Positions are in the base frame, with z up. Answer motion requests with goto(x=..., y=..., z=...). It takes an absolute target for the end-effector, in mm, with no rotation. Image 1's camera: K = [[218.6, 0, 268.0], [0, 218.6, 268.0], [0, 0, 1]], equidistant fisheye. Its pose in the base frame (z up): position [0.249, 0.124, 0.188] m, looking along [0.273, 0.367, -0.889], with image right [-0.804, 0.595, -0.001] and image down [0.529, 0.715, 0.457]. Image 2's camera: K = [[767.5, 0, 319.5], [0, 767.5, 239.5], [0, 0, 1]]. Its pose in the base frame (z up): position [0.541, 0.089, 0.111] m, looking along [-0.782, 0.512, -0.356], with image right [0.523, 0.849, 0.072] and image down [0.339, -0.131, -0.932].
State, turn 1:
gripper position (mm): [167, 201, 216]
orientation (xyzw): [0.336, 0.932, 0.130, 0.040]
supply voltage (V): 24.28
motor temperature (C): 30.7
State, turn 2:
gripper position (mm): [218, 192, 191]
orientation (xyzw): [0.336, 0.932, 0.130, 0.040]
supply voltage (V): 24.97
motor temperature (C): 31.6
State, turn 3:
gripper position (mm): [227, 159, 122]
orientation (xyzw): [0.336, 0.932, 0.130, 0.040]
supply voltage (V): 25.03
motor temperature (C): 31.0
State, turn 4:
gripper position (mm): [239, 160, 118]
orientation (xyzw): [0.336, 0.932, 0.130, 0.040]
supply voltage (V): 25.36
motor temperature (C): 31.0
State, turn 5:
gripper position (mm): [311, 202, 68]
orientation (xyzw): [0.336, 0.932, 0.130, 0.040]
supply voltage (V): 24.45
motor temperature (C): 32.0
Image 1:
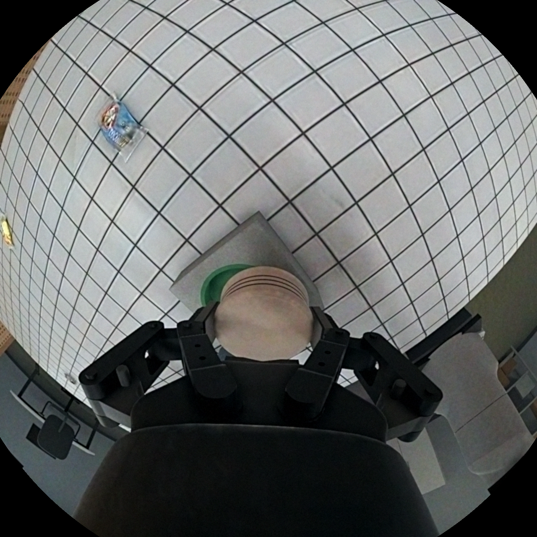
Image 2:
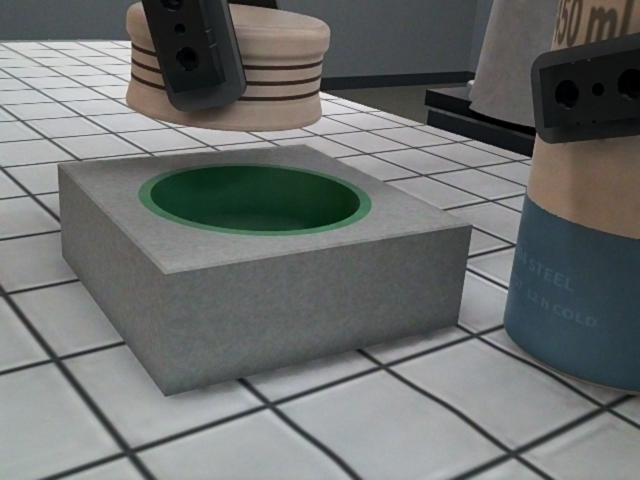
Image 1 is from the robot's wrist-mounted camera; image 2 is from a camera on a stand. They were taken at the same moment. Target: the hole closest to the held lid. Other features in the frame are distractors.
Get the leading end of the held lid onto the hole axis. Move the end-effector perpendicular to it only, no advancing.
goto(x=336, y=202, z=68)
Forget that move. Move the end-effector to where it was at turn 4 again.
goto(x=239, y=160, z=118)
